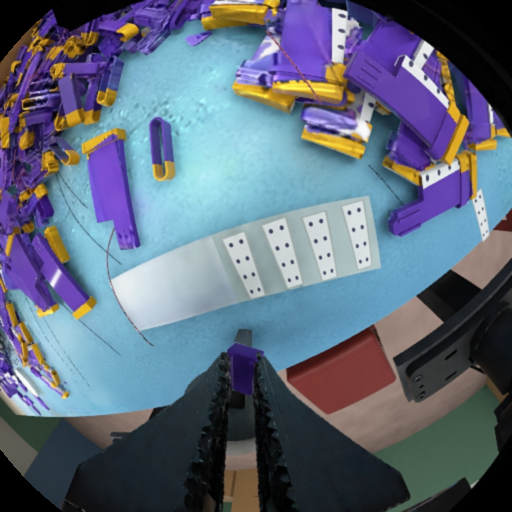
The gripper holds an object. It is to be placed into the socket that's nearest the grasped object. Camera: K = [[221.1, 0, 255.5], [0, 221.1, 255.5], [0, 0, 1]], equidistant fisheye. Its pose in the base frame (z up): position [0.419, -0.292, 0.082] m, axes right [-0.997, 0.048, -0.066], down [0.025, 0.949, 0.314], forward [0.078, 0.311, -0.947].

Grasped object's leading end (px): [244, 388]
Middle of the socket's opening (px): [231, 399]
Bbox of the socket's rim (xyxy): [215, 389, 247, 409]
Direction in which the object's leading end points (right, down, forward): [-0.04, 0.97, 0.23]
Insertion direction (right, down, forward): [-0.04, 0.95, 0.32]
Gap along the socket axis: 13 mm
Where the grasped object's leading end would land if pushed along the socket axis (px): [244, 403]
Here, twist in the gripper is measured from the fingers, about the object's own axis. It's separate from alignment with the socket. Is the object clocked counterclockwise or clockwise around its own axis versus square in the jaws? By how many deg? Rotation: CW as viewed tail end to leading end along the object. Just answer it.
27 degrees clockwise
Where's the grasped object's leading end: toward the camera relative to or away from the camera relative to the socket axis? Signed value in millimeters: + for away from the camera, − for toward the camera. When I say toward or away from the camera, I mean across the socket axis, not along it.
-3
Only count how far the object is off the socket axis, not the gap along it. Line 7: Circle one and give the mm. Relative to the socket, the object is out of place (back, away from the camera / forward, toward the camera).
Forward, toward the camera, 3 mm
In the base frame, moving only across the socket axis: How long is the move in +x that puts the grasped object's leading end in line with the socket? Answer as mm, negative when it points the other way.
7
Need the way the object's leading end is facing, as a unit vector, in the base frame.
[0.08, 0.99, 0.09]
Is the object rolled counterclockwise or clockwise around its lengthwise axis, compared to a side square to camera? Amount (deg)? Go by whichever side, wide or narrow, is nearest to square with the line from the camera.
27 degrees clockwise
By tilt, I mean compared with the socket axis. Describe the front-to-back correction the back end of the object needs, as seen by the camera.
Leaning toward the camera
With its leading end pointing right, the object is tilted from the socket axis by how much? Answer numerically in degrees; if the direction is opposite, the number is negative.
0
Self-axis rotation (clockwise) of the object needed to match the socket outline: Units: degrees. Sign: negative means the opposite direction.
-21
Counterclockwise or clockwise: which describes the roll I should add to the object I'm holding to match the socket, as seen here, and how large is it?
Counterclockwise, 21°.
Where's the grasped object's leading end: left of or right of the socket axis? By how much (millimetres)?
7 mm right
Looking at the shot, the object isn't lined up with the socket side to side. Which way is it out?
Right
